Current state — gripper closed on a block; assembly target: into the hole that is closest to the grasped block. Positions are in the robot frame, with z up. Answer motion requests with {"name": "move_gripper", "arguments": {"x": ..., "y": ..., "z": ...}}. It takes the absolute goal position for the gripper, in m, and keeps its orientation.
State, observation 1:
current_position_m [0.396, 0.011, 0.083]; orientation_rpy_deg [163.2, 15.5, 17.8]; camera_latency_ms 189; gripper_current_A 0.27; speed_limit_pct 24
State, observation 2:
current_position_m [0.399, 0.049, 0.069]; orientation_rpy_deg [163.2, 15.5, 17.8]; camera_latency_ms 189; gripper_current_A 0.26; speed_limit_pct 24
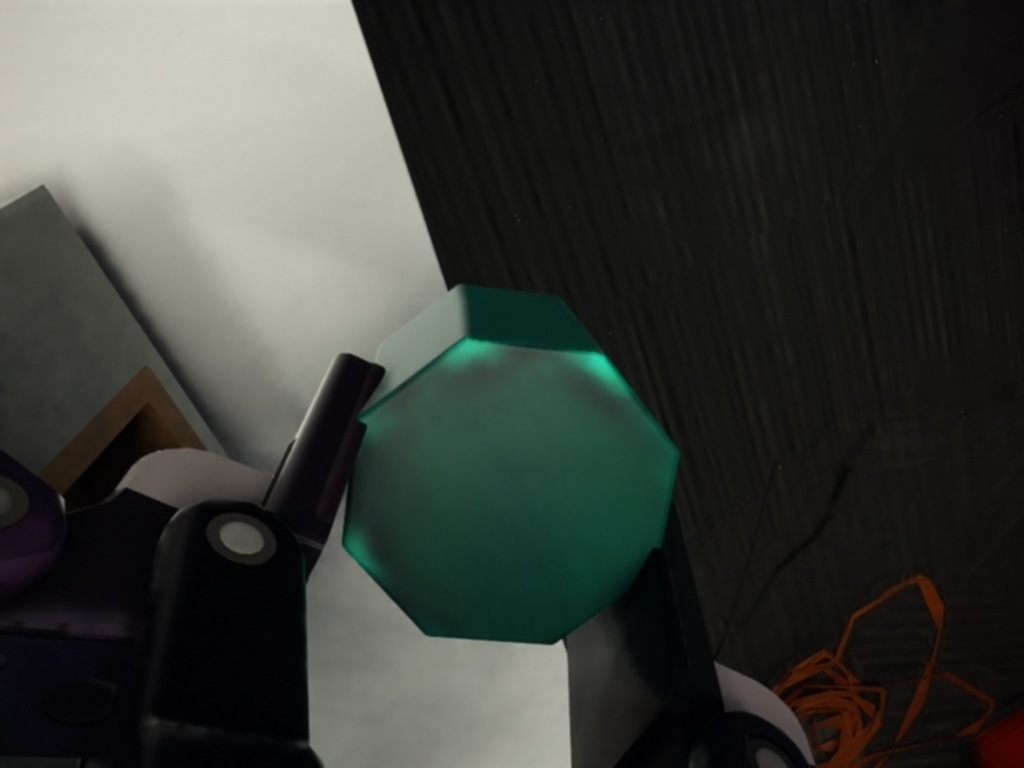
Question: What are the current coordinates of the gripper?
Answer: [0.399, 0.049, 0.069]
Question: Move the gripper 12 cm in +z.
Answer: {"name": "move_gripper", "arguments": {"x": 0.399, "y": 0.049, "z": 0.189}}
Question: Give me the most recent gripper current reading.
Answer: 0.26 A
